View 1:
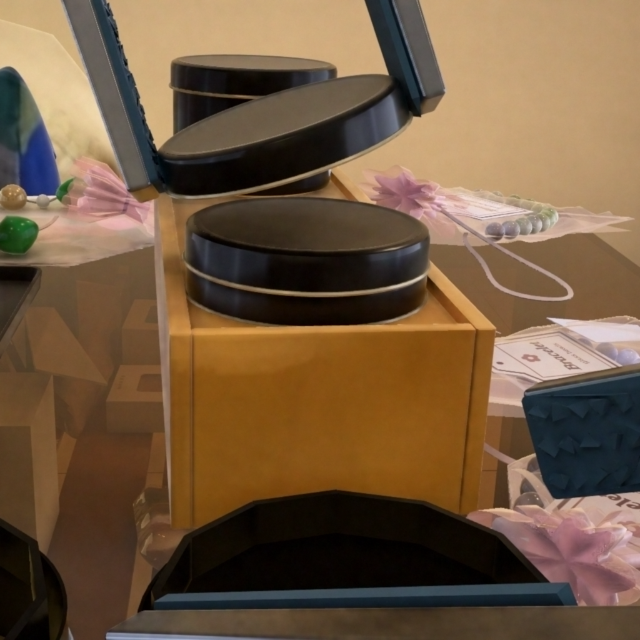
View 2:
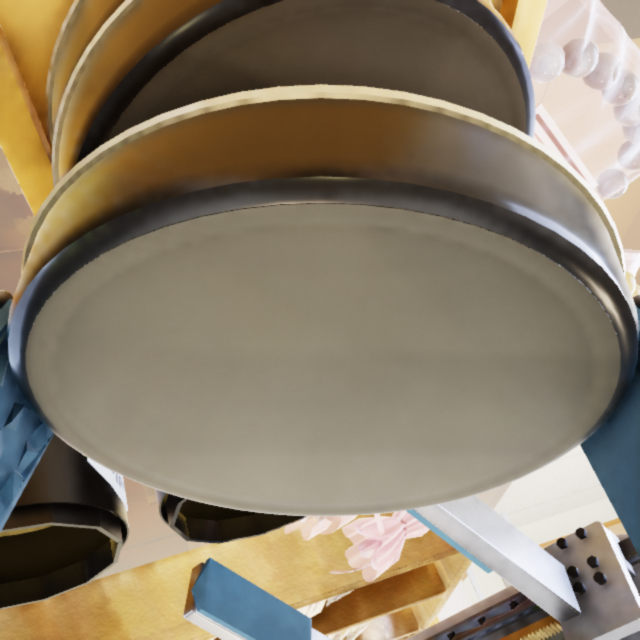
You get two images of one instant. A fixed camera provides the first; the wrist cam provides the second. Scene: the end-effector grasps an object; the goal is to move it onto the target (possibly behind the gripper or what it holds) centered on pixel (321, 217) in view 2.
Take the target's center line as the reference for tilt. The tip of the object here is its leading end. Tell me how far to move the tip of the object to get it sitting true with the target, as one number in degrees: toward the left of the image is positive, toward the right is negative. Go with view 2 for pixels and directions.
18.0°

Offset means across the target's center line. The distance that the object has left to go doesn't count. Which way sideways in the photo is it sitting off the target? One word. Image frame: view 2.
left

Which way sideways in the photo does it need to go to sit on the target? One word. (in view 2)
right
